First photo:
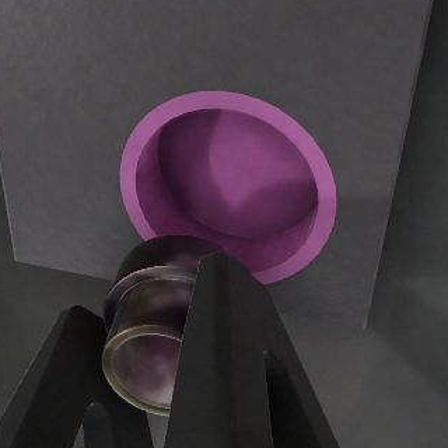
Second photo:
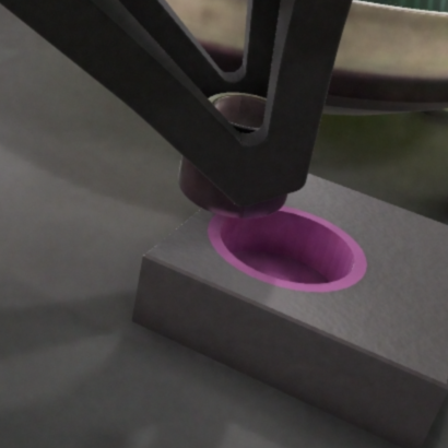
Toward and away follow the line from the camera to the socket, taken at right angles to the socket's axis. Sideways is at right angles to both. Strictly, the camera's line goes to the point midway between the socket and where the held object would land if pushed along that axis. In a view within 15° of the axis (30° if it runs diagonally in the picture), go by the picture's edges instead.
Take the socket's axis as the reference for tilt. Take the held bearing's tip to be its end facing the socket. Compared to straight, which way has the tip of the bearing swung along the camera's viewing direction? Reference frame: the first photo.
Away from the camera

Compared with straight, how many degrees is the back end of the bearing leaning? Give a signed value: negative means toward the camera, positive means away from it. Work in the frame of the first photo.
-2°

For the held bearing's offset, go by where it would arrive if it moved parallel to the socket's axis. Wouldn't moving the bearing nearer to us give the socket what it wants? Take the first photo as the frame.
Yes

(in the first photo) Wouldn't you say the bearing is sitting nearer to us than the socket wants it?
No

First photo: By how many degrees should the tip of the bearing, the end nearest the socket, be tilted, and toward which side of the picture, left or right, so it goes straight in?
4° to the right

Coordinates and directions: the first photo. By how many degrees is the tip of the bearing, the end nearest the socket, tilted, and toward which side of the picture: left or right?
4° to the left

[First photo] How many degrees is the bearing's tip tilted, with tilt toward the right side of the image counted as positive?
-4°
